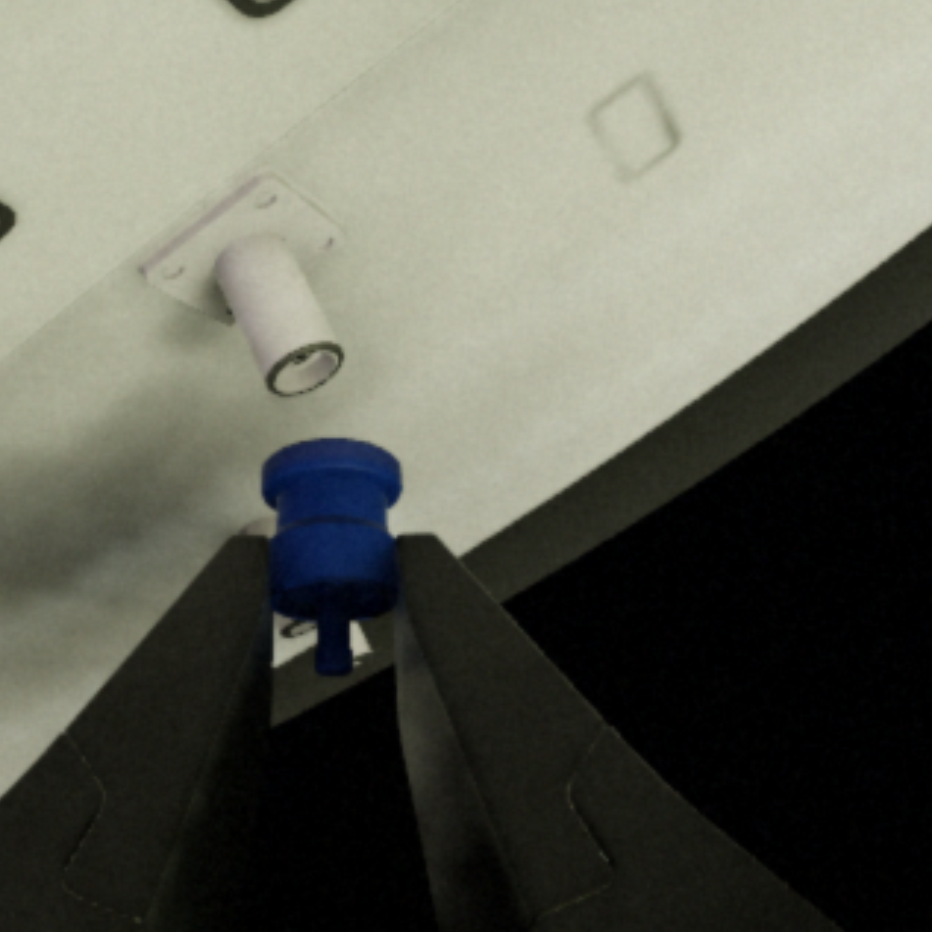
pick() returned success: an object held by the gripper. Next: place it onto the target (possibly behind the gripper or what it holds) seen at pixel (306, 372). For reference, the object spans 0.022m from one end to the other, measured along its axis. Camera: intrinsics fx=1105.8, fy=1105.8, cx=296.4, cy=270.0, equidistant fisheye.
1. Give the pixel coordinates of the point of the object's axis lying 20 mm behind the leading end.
(333, 654)
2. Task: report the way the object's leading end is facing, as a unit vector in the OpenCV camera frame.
[0.00, -0.81, 0.59]
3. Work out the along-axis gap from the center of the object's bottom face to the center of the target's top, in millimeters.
7 mm
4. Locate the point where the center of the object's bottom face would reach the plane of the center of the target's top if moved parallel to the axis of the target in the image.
(305, 414)
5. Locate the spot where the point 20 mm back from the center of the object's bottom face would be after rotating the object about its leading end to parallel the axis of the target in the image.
(414, 638)
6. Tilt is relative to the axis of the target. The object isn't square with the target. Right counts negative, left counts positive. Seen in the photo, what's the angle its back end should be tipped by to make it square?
-22°
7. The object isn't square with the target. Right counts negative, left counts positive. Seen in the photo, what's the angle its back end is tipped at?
22°
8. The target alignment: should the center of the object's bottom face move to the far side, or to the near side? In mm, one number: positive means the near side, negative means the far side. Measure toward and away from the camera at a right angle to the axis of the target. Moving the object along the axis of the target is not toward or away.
8
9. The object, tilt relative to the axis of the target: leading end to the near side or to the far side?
far side
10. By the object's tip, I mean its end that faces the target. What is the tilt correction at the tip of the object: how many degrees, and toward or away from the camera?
6° toward the camera
